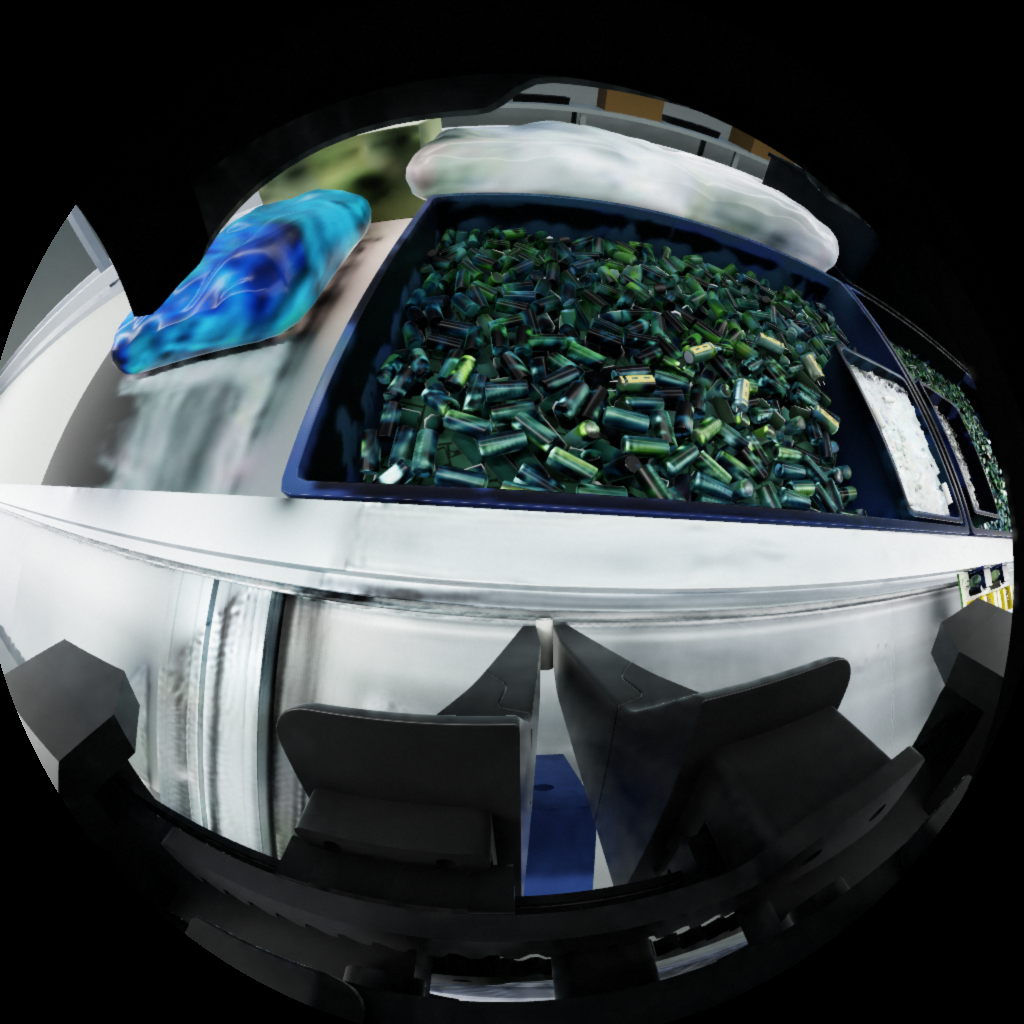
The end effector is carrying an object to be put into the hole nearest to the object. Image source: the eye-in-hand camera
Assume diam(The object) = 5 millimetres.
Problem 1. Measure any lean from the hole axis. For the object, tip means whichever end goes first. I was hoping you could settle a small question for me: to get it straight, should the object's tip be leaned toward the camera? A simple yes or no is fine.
Yes
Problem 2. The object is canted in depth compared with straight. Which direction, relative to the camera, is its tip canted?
Away from the camera
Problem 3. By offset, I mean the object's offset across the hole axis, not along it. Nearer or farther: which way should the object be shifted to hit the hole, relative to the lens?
Farther
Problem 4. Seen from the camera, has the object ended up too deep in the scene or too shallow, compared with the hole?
Too shallow
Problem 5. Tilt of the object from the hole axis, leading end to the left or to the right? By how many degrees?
0 degrees
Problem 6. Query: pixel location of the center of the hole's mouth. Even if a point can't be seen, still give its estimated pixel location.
(543, 787)
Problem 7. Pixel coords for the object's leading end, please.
(545, 668)
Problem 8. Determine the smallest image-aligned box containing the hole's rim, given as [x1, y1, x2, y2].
[531, 784, 554, 791]
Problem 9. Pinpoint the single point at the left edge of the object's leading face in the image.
(536, 668)
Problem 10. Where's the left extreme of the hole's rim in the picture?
(531, 787)
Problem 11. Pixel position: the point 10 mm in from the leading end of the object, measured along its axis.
(544, 635)
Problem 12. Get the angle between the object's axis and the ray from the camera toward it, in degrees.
73 degrees
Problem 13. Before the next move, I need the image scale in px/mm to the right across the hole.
3.3
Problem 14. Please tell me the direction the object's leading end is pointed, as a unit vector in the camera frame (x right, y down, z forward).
[0.03, 0.99, -0.13]
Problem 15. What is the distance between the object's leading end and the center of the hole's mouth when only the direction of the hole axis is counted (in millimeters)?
39.8 mm
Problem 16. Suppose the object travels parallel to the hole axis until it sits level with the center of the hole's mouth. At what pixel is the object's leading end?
(545, 792)
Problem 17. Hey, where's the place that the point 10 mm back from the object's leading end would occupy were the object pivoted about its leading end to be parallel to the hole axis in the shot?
(544, 635)
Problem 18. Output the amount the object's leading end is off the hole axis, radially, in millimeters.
4.8 mm
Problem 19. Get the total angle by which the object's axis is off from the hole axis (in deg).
16 degrees
